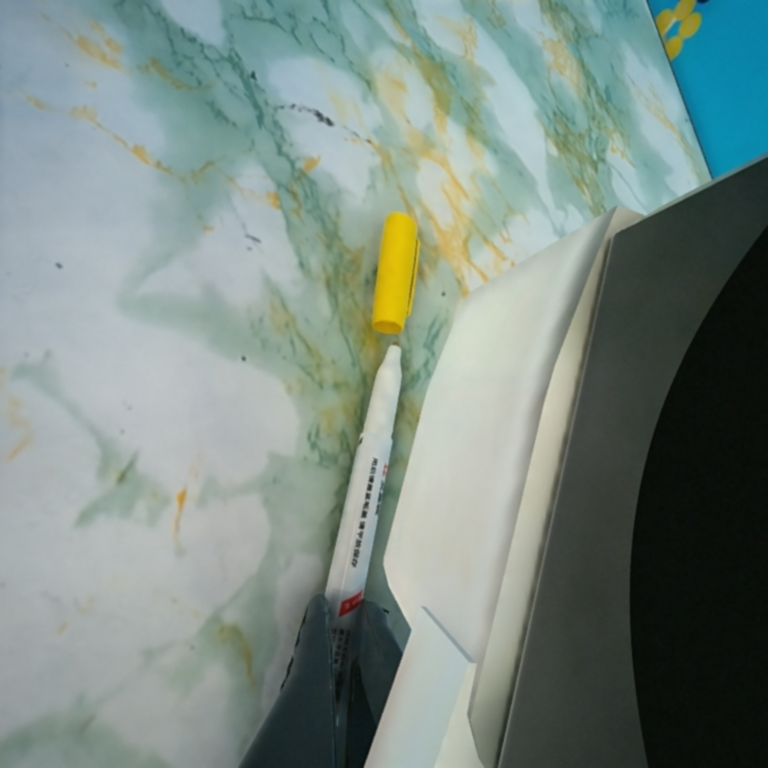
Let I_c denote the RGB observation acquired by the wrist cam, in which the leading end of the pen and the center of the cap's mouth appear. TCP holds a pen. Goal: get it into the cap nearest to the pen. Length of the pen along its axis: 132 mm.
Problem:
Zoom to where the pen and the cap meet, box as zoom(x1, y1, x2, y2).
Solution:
zoom(350, 260, 500, 410)
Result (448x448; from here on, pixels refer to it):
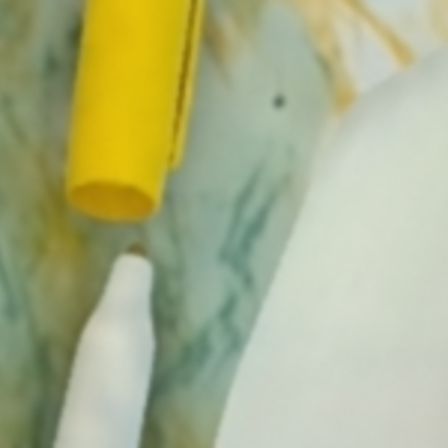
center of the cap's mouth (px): [112, 201]
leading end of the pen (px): [138, 242]
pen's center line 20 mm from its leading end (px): [103, 412]
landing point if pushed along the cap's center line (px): [143, 205]
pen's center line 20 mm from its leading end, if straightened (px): [116, 415]

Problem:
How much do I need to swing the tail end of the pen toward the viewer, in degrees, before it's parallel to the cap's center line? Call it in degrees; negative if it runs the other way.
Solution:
-0.5

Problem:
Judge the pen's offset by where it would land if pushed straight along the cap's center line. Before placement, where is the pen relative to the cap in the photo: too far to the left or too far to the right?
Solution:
It's too far to the right.

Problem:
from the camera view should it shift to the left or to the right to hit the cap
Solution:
to the left

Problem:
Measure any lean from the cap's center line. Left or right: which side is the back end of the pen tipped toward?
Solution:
Left

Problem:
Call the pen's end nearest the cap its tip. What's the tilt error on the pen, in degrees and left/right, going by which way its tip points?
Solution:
4.2° right
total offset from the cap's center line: 3.5 mm
